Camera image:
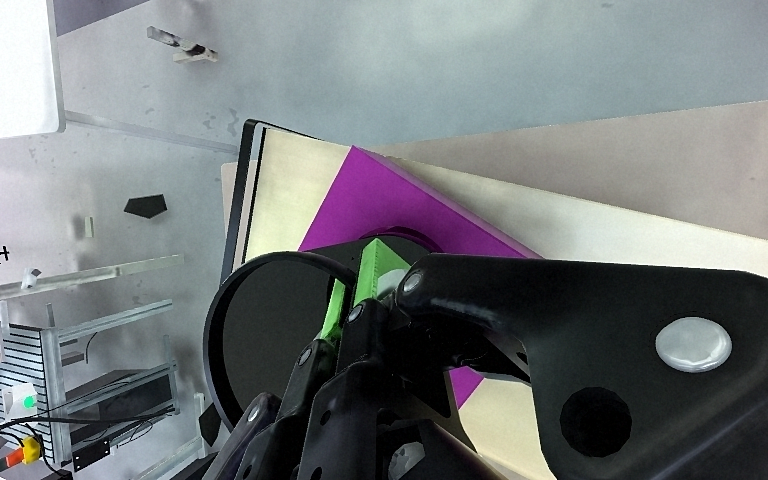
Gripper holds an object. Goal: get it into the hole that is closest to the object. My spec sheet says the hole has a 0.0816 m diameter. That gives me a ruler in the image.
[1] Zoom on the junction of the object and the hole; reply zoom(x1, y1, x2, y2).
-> zoom(150, 130, 490, 470)
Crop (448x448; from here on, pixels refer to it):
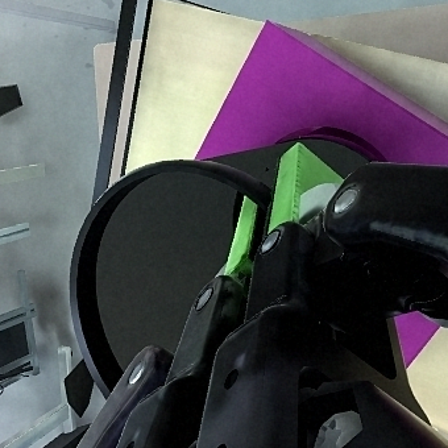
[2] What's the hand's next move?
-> Move the object 6.2 mm left and 2.0 mm up in the image. Then push it straight in.
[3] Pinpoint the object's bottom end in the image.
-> (320, 225)
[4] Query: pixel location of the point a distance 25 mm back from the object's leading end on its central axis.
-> (298, 240)
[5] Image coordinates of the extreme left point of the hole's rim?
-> (247, 204)
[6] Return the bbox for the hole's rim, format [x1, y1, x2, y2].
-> [247, 126, 407, 294]
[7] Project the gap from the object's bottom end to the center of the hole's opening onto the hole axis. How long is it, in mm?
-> 17.7 mm
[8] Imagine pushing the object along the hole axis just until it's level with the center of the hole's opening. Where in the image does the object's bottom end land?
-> (334, 216)
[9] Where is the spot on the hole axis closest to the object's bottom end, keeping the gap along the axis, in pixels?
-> (308, 219)
